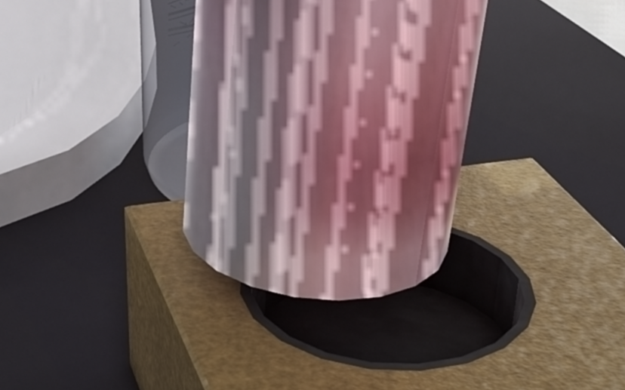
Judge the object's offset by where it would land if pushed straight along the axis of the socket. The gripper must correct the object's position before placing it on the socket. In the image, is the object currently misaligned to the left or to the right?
To the left
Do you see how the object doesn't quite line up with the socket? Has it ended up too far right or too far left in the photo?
It's ended up too far left.
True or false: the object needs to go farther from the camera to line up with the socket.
False
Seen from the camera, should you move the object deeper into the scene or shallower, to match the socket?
Shallower
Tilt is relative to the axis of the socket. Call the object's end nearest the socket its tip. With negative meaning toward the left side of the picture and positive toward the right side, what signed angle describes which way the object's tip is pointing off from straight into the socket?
-3°
